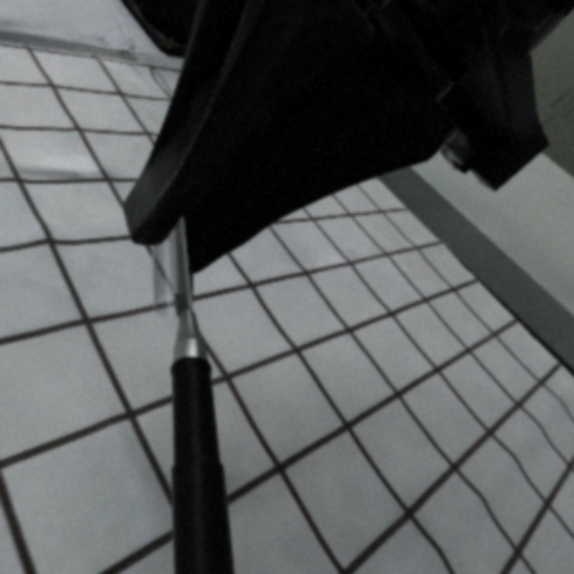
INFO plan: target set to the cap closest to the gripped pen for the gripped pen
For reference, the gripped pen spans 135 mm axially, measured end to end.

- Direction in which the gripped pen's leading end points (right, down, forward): [-0.03, -0.69, 0.73]
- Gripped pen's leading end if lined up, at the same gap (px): x=173, y=327
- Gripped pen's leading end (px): x=187, y=313
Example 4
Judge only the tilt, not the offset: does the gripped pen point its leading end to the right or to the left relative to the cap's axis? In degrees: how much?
1° right
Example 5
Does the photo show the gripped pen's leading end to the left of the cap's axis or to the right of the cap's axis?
Right
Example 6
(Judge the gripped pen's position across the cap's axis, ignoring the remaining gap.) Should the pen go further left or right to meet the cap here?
left
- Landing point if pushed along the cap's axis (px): x=185, y=291
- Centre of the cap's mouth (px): x=172, y=305
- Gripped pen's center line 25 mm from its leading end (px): x=193, y=409
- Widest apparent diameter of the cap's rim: 36 px
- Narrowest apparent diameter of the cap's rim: 22 px
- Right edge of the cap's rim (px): x=190, y=304
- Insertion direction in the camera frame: [-0.05, -0.74, 0.67]
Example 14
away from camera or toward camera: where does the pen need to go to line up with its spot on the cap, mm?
away from camera, 5.2 mm
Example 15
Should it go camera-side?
No.
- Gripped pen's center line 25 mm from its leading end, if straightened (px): x=195, y=414
